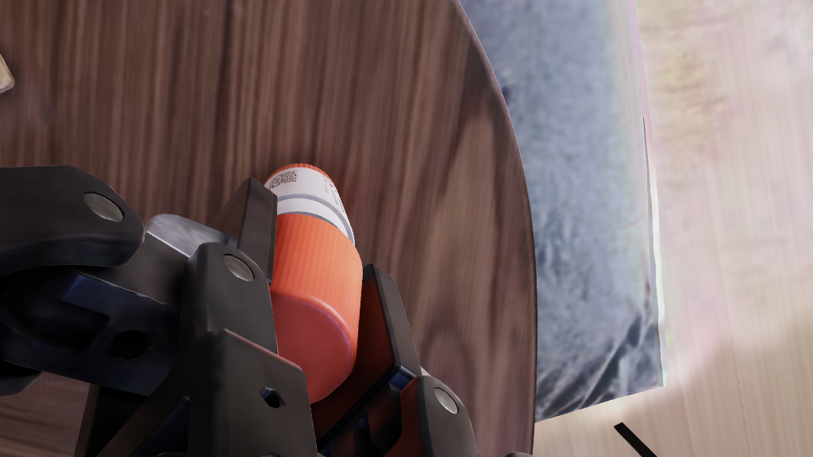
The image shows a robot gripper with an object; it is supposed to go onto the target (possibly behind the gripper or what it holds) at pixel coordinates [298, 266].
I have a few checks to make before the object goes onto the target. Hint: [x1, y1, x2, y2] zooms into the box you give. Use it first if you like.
[140, 130, 410, 400]
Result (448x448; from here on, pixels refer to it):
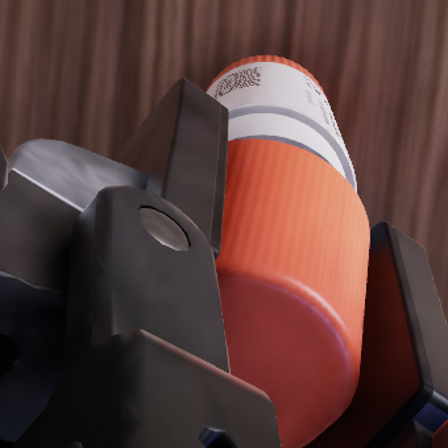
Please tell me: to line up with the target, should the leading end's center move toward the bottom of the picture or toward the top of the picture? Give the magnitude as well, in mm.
0.6 mm down
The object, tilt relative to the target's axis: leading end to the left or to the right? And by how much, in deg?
7° right
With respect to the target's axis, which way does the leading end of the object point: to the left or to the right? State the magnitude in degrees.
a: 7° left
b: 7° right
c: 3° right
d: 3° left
b
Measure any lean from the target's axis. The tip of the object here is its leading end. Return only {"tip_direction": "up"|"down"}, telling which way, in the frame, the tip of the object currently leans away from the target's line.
{"tip_direction": "up"}
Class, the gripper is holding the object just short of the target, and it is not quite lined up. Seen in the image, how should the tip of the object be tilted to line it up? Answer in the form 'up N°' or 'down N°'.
down 21°
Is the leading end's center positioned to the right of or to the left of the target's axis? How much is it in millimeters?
0.3 mm left
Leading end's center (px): (259, 233)
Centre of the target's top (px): (262, 227)
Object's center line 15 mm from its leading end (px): (243, 309)
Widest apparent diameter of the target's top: 191 px
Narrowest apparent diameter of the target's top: 182 px
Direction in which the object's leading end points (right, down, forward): [-0.02, -0.51, 0.86]
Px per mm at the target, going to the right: 8.0
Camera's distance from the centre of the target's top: 15.1 cm
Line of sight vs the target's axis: 13°
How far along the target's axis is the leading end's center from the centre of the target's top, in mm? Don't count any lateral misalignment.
Hard to tell when looking along the axis: about 0 to 13 mm. A side view would help.
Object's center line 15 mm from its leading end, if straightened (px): (258, 265)
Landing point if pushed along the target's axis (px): (259, 222)
